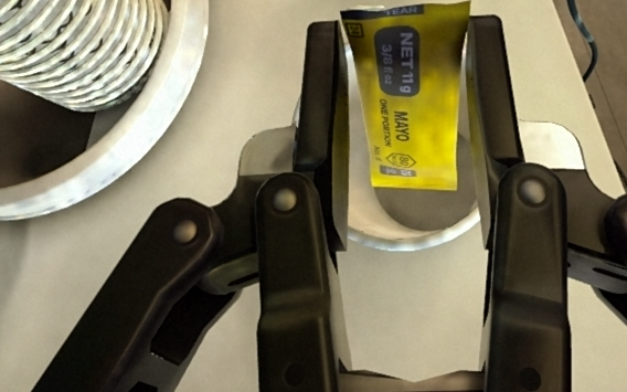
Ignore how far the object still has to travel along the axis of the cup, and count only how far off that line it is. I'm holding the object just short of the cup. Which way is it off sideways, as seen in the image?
Right.

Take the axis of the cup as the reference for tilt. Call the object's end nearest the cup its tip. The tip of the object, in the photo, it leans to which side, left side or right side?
left

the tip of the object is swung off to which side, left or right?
left

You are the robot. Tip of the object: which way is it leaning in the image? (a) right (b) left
b

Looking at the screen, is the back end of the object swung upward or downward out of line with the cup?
upward

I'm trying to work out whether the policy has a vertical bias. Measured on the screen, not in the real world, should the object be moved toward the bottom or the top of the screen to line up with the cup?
Top

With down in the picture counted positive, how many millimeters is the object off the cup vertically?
25.1 mm

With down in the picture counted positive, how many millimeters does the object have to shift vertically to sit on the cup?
-25.1 mm
